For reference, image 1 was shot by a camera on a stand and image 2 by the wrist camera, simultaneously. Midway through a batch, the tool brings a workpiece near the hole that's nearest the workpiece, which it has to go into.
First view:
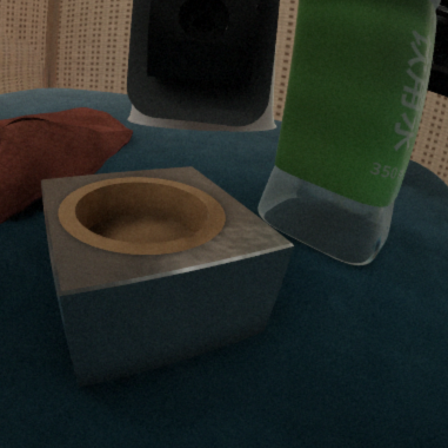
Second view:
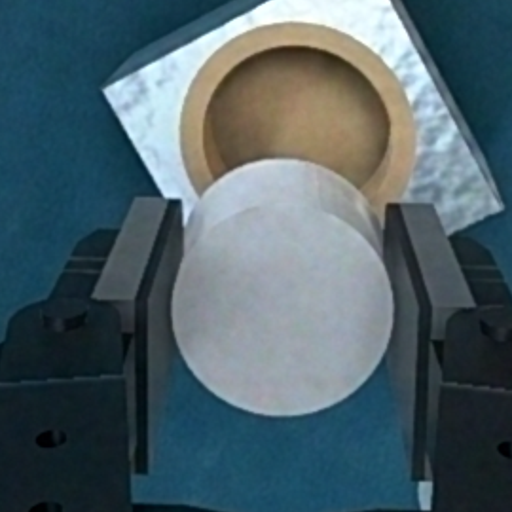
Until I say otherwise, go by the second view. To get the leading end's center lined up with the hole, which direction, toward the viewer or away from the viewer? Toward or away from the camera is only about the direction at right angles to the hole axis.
toward

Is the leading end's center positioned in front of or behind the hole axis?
behind

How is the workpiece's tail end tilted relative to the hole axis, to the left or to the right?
right

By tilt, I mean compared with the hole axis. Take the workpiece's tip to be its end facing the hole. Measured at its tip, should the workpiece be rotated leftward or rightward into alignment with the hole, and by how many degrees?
Rightward, 2°

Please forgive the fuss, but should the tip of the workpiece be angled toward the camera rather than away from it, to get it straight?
Yes
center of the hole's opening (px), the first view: (142, 207)
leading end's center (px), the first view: (202, 119)
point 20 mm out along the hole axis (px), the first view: (146, 128)
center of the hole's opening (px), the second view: (296, 139)
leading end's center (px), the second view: (284, 263)
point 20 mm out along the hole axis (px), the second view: (289, 177)
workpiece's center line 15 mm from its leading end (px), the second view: (282, 300)
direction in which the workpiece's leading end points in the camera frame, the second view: [0.02, -0.11, 0.99]
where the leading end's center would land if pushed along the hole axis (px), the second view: (293, 207)
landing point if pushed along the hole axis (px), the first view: (191, 213)
